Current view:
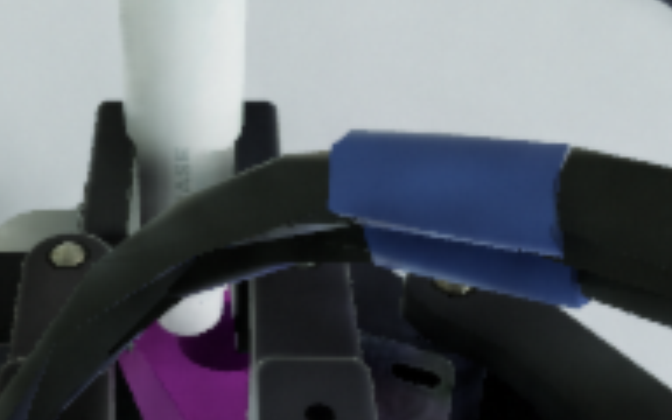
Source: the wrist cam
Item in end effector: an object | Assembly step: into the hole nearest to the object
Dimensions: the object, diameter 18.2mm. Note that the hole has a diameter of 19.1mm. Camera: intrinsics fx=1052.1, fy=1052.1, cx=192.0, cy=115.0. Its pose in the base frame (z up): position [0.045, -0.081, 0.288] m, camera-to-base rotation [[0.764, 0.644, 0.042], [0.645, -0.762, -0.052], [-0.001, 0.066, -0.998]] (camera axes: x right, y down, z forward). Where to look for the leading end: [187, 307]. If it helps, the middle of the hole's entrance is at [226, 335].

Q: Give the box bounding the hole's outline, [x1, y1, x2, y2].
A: [176, 302, 277, 371]
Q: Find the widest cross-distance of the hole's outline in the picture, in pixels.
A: 102 px
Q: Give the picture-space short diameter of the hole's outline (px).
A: 69 px
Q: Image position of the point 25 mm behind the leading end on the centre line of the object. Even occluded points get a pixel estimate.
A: [185, 226]
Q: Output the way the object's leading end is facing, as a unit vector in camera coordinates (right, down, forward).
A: [0.01, 0.69, 0.72]
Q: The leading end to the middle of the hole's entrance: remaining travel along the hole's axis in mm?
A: 3.2 mm
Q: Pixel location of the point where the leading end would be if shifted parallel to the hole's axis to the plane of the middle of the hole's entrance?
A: [187, 320]
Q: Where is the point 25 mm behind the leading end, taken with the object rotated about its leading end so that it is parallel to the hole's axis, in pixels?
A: [186, 198]
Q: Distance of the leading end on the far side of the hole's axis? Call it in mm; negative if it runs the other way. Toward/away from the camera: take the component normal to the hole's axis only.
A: 4.1
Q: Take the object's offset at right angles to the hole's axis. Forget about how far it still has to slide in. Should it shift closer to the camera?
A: Yes
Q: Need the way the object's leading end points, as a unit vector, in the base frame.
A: [0.48, -0.56, -0.68]
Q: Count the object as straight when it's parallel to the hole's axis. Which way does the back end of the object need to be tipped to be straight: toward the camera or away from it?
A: The back end needs to be tipped away from the camera.
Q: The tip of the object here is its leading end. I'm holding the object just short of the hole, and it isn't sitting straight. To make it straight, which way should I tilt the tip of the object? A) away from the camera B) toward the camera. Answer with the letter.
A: B
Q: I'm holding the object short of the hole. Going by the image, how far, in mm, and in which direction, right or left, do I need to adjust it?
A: 7.5 mm, right
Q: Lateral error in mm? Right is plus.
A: -7.5 mm
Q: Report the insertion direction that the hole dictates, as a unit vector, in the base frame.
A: [0.58, -0.68, -0.44]
